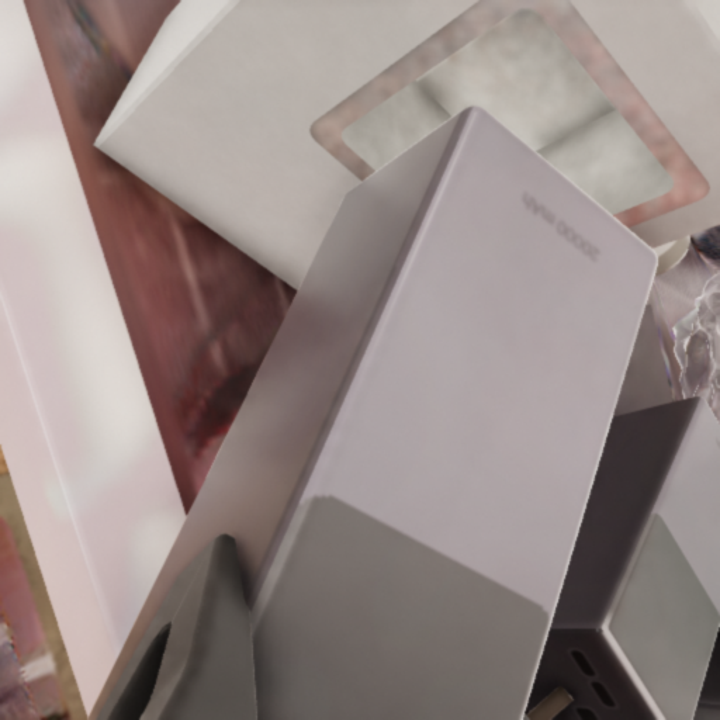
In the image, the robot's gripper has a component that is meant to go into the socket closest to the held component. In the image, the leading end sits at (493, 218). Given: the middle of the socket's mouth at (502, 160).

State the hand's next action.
Tilt the component's rear end 10° right and 8° to the near side, pivoting on its leading end. Turn it 10° clockwise, as seen from its rear end. Then slide it straight in.
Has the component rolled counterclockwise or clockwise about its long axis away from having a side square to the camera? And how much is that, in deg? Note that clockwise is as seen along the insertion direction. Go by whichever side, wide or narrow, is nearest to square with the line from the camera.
28° clockwise
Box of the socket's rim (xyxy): [335, 0, 679, 267]
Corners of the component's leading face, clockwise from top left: (347, 189), (477, 95), (664, 252), (504, 301)
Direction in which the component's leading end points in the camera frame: [0.38, -0.86, 0.34]
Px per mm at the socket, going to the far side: 3.3
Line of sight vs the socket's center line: 44°
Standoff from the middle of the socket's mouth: 17.8 mm
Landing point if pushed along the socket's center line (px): (504, 159)
